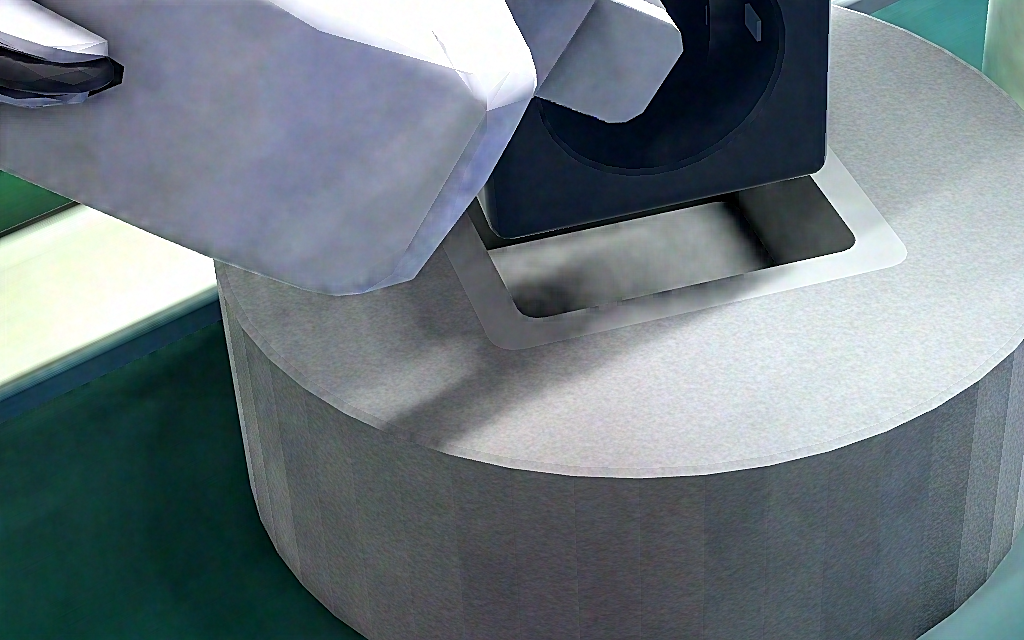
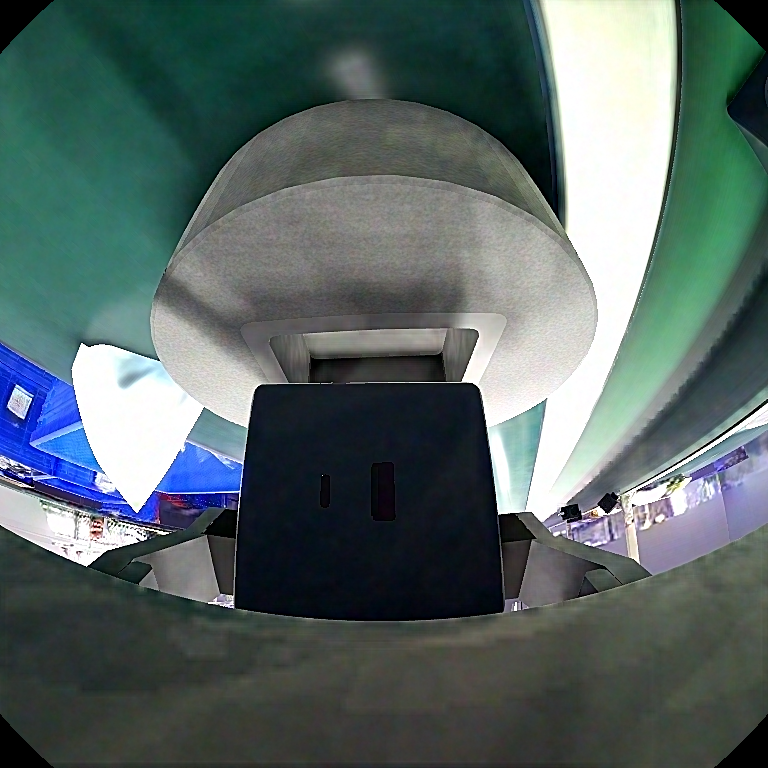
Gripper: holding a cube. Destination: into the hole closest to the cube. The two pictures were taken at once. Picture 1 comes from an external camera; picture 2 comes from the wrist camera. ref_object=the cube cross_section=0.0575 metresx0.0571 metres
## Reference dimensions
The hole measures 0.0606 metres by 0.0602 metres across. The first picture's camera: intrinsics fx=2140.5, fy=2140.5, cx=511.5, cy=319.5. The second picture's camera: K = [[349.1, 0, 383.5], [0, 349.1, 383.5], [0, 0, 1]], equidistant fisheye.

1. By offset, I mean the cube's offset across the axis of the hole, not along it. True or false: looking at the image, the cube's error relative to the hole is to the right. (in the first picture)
False
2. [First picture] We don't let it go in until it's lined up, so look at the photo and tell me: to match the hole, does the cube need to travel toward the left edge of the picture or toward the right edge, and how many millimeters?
Toward the right edge, 3.4 mm
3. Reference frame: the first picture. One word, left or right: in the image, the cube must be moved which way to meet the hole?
right
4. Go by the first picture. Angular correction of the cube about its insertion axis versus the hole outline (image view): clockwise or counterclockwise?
counterclockwise
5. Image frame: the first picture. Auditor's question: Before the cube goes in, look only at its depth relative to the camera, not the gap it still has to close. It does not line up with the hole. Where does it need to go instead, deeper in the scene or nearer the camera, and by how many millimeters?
Deeper in the scene, 4.1 mm
